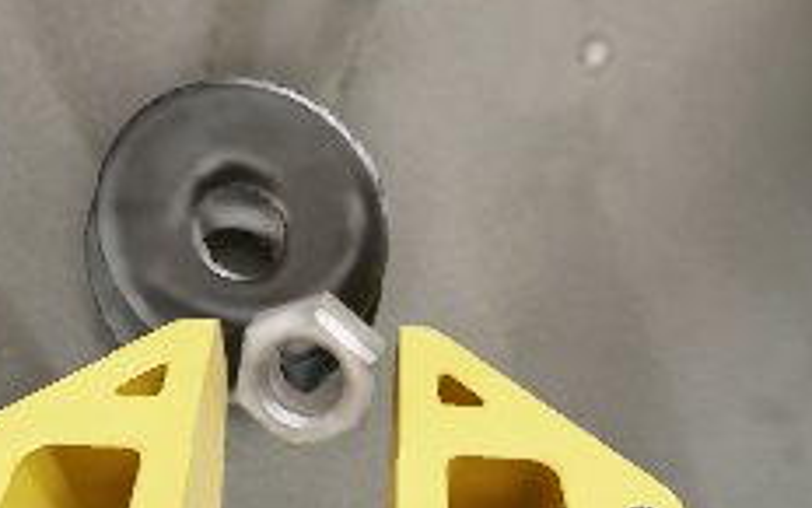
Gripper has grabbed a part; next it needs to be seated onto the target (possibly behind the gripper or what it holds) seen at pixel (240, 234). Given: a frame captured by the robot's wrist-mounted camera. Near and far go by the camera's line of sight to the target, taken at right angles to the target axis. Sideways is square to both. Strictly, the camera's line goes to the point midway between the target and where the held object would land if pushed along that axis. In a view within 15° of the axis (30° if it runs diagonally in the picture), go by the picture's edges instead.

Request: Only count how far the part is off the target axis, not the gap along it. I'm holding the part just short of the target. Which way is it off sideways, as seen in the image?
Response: Right.

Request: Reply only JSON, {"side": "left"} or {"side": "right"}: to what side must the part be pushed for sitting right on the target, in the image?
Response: {"side": "left"}
